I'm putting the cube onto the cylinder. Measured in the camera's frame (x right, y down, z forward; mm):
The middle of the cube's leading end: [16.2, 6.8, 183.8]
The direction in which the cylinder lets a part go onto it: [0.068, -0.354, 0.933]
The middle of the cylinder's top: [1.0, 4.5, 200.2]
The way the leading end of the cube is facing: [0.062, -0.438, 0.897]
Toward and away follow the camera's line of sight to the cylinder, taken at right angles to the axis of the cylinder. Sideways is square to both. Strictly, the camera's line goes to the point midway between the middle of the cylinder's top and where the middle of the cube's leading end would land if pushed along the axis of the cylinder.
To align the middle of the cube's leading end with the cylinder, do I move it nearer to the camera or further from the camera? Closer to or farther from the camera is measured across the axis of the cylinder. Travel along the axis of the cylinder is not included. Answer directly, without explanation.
Further

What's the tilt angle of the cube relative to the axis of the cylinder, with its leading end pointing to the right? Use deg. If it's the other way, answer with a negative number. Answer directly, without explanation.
-1

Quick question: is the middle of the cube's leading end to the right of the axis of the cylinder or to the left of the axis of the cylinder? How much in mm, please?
Right, 16.0 mm

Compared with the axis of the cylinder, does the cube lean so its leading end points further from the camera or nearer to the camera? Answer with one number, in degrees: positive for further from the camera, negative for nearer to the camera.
-5
